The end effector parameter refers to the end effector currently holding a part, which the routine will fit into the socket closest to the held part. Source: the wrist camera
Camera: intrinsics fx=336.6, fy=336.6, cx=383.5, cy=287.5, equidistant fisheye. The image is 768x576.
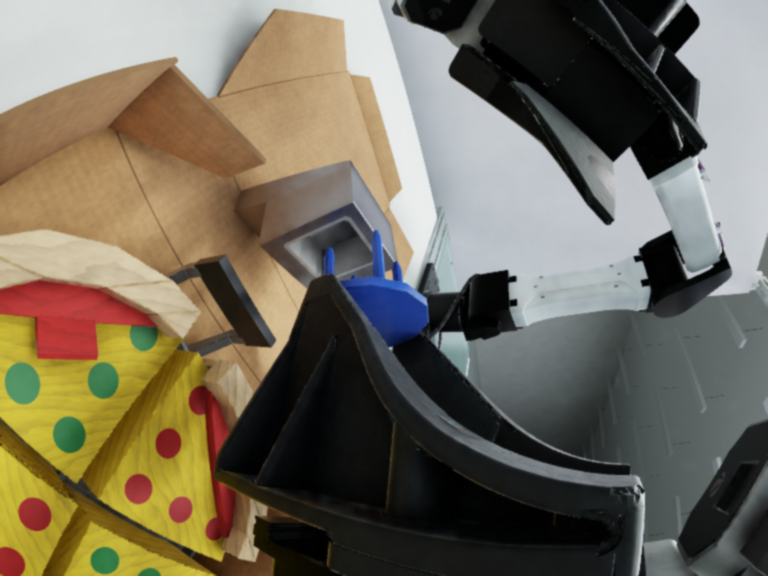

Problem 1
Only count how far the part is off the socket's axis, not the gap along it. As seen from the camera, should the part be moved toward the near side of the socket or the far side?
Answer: far
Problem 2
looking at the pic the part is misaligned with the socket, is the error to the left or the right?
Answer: to the right
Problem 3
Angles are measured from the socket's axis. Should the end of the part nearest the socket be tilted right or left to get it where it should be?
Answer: left
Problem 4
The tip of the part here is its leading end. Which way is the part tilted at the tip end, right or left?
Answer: Right
